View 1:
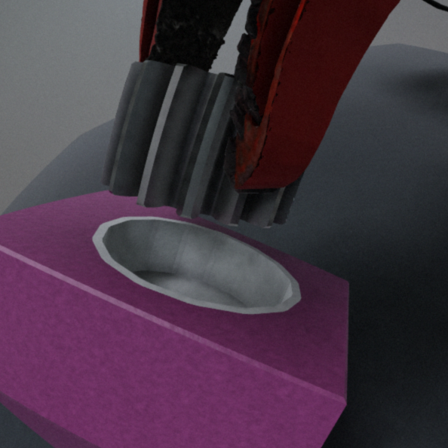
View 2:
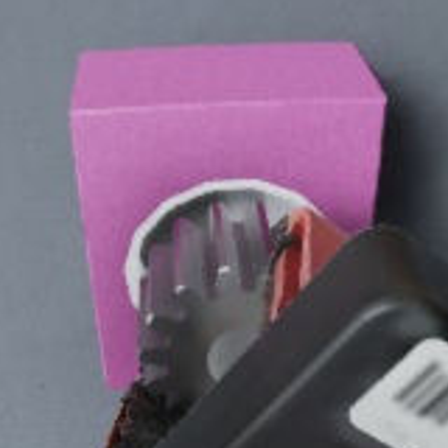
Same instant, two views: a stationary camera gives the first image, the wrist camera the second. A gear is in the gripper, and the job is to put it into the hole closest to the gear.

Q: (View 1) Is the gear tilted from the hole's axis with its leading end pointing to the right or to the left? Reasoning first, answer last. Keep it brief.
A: Leading end at (194, 195)
20 mm back along its center line: (222, 108)
If it were straight, that would be at (229, 110)
The difference has a component of 7.2 px to the left
At about 4.64 px/mm, that's 7.2 / 4.64 = 1.6 mm
Its rear end leans asin(1.6 / 20) = 5° that way, so its leading end points to the right
Final answer: Right

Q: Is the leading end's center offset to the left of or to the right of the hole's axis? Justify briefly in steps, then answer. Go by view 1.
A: Leading end at (194, 195), hole at (200, 255)
Gap along the axis ≈ 12.5 mm
Pushed straight in, it lands at (177, 246)
Its miss has a component of 24.7 px to the left
Scale that way ≈ 4.27 px/mm
Offset = 24.7 / 4.27 = 5.8 mm
Final answer: Left
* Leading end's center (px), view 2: (237, 284)
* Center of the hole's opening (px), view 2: (232, 271)
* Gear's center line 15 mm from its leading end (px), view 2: (243, 326)
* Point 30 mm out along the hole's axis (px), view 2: (246, 360)
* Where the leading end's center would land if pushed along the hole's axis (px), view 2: (232, 251)

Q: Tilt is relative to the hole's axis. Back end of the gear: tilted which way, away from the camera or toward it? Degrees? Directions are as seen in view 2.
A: Toward the camera, 4°

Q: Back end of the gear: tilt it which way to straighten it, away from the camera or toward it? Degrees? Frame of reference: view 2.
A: Away from the camera, 4°
